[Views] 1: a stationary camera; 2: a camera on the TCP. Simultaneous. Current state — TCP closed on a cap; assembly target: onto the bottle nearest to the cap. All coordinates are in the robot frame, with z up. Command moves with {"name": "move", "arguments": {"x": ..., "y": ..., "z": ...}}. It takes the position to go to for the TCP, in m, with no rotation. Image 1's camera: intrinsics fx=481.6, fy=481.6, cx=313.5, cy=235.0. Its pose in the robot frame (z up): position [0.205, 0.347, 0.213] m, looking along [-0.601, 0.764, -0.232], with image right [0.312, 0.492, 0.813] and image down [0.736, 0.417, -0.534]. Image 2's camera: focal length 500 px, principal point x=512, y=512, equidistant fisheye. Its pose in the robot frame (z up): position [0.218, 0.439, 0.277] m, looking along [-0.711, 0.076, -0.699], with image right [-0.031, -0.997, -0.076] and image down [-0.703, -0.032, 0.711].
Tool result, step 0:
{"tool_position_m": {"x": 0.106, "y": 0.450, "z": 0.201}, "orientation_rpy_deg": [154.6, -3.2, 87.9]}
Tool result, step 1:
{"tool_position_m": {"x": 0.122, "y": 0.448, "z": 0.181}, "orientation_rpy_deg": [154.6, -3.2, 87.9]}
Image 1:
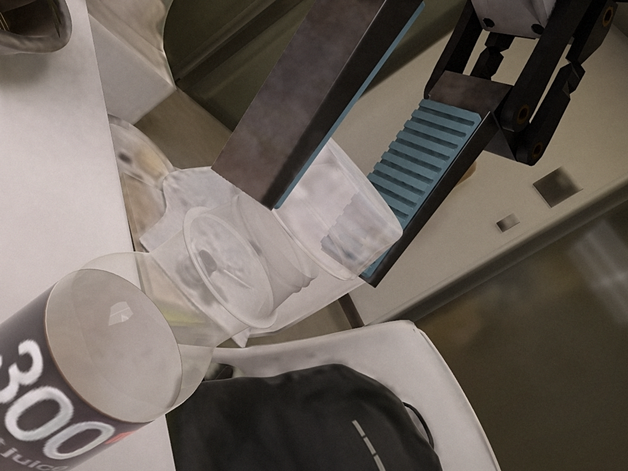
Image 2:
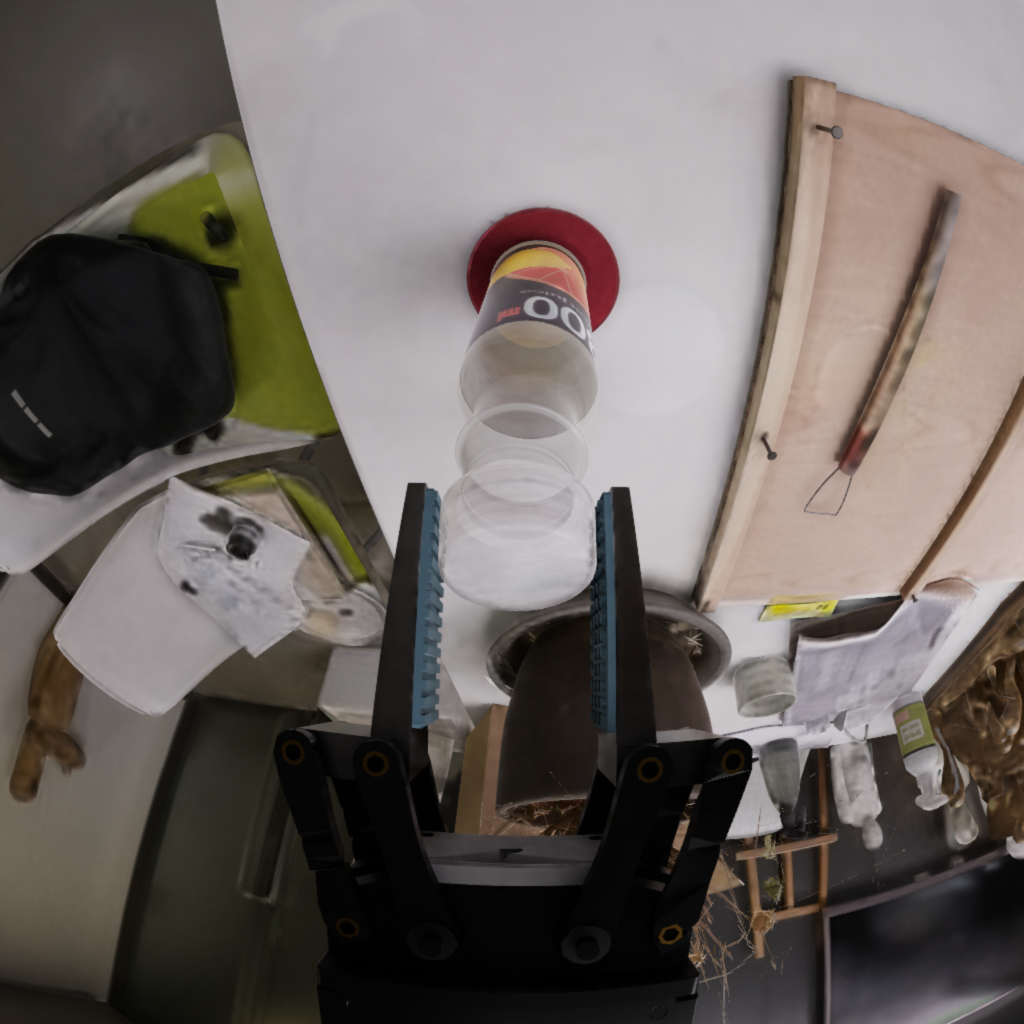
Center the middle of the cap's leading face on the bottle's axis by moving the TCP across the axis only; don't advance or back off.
{"name": "move", "arguments": {"x": 0.120, "y": 0.449, "z": 0.181}}
